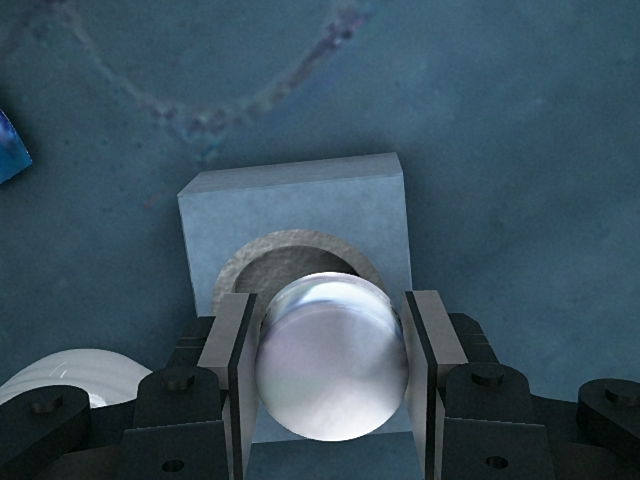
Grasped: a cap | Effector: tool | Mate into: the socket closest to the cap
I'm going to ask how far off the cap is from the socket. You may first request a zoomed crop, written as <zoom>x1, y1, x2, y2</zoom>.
<zoom>190, 90, 530, 430</zoom>
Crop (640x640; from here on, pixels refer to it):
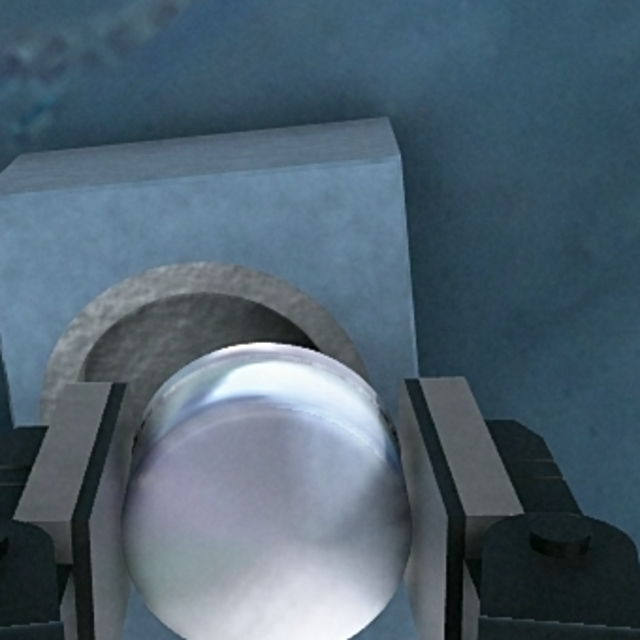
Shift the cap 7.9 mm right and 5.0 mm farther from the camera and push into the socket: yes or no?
No. That move goes the wrong way. Shift the cap 7.9 mm left and 5.0 mm farther from the camera. Then guide it straight in.
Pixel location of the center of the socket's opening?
(206, 420)
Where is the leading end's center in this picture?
(266, 459)
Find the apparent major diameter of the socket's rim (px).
273
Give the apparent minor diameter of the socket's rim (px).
247
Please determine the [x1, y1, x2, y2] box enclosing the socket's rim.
[71, 293, 342, 541]
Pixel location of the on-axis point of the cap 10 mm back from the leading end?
(266, 499)
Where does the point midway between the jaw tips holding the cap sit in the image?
(266, 485)
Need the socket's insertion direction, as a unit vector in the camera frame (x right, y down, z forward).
[0.04, -0.27, 0.96]
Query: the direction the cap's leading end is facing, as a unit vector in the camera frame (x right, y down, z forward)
[0.02, -0.31, 0.95]
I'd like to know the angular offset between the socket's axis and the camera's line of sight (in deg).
22
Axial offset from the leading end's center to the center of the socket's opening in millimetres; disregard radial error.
22.2 mm
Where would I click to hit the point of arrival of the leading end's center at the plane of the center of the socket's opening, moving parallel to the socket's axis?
(271, 392)
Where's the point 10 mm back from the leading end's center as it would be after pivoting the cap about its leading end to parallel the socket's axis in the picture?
(264, 496)
